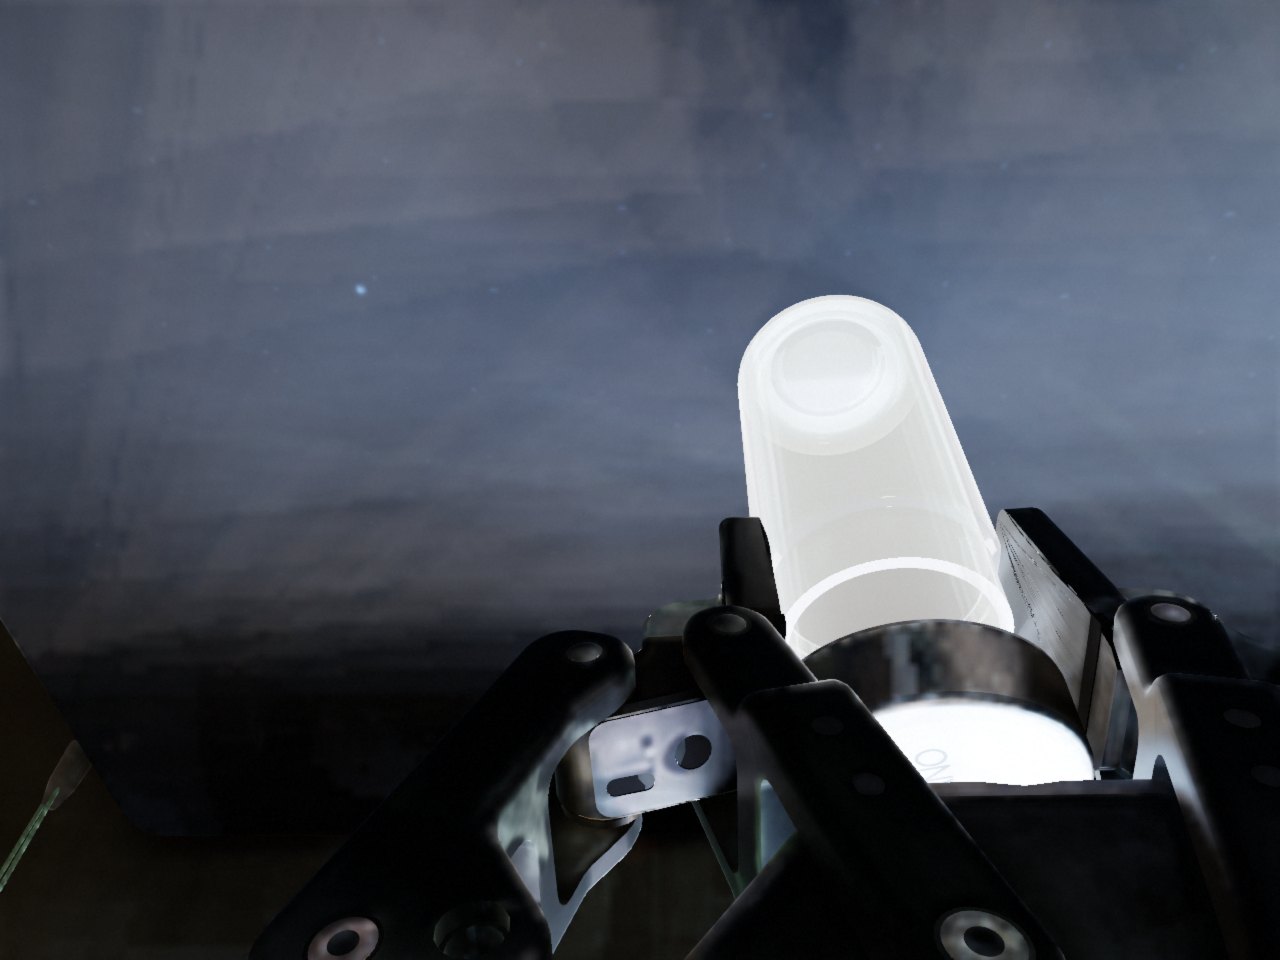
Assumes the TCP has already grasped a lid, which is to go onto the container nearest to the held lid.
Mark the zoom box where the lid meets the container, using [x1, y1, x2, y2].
[660, 420, 1200, 960]
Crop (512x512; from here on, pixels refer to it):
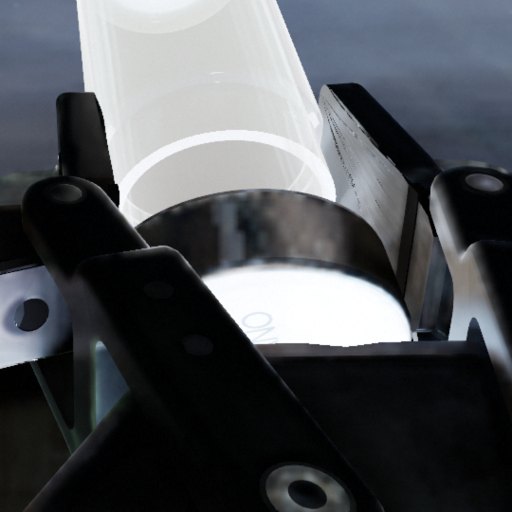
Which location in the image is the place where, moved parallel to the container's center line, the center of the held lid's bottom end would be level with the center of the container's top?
[220, 202]
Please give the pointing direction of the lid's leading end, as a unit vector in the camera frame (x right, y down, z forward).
[0.02, -0.65, 0.76]
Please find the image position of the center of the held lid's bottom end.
[238, 279]
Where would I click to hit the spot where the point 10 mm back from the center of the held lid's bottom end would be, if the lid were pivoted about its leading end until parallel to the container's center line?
[250, 333]
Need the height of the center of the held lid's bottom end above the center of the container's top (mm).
17
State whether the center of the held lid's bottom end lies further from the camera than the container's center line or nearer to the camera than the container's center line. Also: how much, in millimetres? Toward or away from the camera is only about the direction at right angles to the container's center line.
3 mm nearer
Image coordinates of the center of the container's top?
[221, 213]
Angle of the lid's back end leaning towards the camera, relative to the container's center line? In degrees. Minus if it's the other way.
-4
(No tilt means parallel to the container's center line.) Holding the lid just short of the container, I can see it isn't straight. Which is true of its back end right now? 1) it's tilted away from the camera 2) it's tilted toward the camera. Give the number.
1
